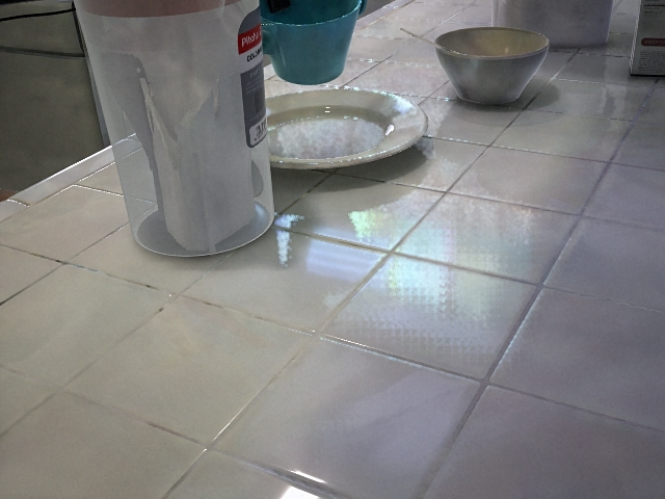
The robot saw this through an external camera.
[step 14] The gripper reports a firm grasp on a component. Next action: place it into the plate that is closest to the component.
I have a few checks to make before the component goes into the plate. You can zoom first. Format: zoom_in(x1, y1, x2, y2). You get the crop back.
zoom_in(140, 0, 530, 390)
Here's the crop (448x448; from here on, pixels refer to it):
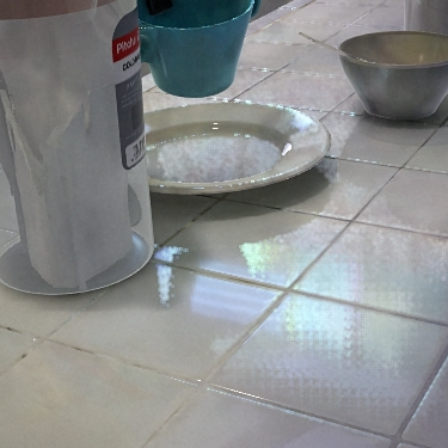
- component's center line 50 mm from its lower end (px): [192, 20]
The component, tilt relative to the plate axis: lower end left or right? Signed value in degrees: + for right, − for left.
-2
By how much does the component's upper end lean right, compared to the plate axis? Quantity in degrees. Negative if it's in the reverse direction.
2
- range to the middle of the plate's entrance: 76.1 cm
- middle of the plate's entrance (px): [207, 140]
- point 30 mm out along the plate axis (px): [205, 106]
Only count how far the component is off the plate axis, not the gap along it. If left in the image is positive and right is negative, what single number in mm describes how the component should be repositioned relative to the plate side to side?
-6.6 mm
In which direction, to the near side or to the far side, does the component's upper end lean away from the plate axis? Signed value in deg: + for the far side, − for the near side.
-10
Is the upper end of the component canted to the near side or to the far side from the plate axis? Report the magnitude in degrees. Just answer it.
near side, 10°
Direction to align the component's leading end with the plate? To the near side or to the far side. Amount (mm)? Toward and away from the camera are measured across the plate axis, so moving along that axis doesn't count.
Can't tell exactly from this view: somewhere between 0.0 mm and 13.0 mm to the far side. A closer look or another angle would help.
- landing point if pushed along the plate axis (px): [200, 143]
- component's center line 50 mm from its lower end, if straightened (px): [190, 17]
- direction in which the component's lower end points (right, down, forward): [0.02, 0.78, 0.63]
